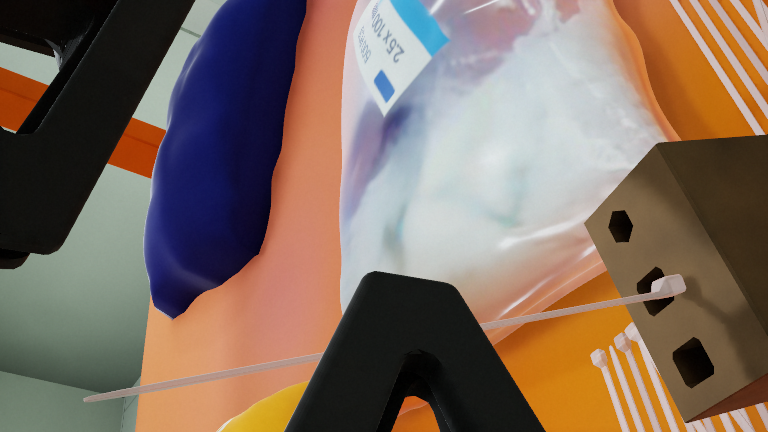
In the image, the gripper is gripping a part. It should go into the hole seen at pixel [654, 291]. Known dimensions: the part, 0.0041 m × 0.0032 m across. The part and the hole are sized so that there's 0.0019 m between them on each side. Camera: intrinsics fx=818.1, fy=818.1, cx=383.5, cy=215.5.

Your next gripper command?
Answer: Twist the part 13° counterclockwise, as seen from its back end. Move the part 7.5 mm away from the camera. Then slide it straight in.
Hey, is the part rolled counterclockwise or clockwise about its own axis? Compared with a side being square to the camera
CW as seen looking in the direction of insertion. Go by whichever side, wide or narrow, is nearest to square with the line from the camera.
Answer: counterclockwise
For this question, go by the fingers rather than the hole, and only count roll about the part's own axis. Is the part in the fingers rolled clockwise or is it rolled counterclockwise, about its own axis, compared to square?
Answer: clockwise
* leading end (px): [678, 284]
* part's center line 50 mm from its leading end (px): [426, 330]
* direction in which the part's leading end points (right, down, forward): [0.90, -0.10, 0.43]
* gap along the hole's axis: 1.5 mm
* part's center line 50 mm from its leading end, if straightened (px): [424, 328]
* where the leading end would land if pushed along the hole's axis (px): [684, 283]
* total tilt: 1°
